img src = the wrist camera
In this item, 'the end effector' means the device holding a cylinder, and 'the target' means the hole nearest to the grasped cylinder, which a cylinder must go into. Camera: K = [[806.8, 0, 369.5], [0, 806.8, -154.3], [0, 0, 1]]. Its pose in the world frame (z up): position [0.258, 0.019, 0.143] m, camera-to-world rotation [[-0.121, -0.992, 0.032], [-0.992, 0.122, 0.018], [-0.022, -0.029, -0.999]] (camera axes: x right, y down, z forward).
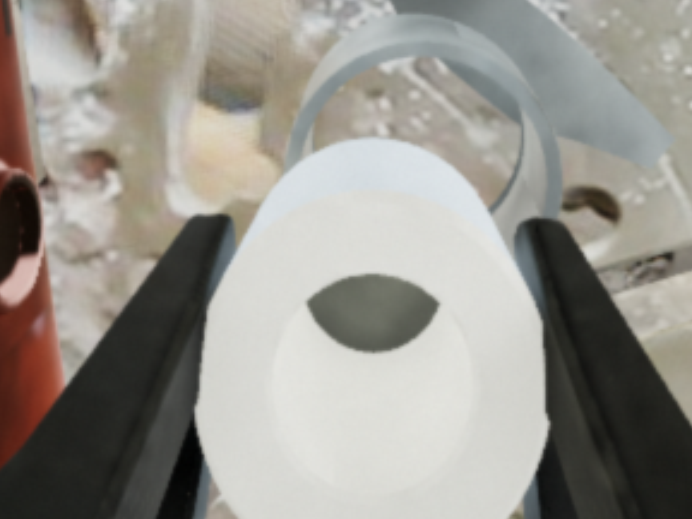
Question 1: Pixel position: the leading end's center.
(373, 270)

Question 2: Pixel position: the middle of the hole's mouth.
(422, 181)

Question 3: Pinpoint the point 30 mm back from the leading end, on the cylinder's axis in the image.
(372, 374)

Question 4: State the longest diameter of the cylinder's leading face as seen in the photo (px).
276 px

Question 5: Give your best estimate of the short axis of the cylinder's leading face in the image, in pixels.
255 px

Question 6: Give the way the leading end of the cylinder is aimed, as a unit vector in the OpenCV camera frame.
[0.01, 0.18, 0.98]

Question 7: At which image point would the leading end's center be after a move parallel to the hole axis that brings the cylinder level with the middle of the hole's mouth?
(373, 251)

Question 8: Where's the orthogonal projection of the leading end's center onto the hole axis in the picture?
(424, 197)

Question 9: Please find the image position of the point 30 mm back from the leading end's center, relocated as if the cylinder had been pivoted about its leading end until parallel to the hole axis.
(367, 424)

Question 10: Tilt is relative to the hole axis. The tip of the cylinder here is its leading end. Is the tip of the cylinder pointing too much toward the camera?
No

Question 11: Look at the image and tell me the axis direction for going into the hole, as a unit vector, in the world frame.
[0.00, 0.00, -1.00]

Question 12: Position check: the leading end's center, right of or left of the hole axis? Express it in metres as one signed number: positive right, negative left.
-0.0072

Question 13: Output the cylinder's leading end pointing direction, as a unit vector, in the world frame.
[-0.15, 0.03, -0.99]

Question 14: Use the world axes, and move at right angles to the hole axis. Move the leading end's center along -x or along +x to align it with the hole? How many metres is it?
+x, 0.0089 m

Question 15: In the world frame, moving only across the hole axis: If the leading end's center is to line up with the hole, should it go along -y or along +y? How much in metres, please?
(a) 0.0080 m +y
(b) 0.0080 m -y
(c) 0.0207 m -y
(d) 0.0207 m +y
b

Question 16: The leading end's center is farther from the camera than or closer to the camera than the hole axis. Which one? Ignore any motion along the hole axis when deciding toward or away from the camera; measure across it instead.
farther

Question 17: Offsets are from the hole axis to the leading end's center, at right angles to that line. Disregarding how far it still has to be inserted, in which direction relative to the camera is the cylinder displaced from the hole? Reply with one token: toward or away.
away
